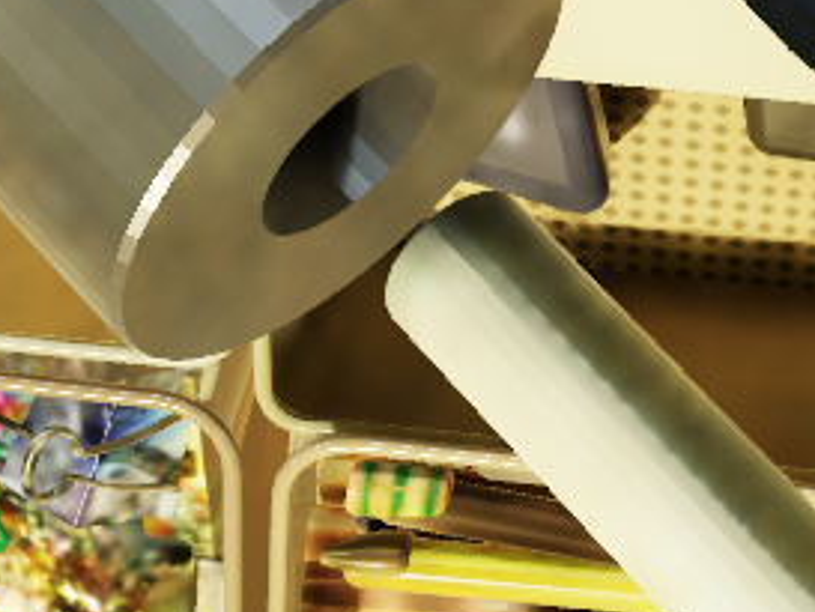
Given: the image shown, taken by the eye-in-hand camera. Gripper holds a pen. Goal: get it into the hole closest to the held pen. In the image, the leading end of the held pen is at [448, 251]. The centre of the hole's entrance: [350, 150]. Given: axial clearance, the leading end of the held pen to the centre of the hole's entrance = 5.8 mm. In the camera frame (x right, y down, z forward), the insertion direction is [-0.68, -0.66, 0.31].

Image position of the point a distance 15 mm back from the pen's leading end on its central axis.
[650, 464]
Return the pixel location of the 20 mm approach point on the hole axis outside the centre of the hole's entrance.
[641, 447]
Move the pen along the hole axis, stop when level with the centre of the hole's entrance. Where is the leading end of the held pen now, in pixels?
[367, 169]
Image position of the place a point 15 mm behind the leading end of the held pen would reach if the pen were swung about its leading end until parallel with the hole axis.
[665, 474]
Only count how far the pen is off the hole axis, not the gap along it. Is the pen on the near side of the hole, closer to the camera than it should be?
No
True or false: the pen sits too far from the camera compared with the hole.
True
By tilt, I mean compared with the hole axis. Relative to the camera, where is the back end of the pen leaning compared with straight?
Toward the camera
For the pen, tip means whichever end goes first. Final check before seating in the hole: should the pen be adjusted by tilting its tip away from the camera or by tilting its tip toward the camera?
It should be adjusted by tilting its tip 9° toward the camera.
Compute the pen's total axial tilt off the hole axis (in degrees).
9 deg
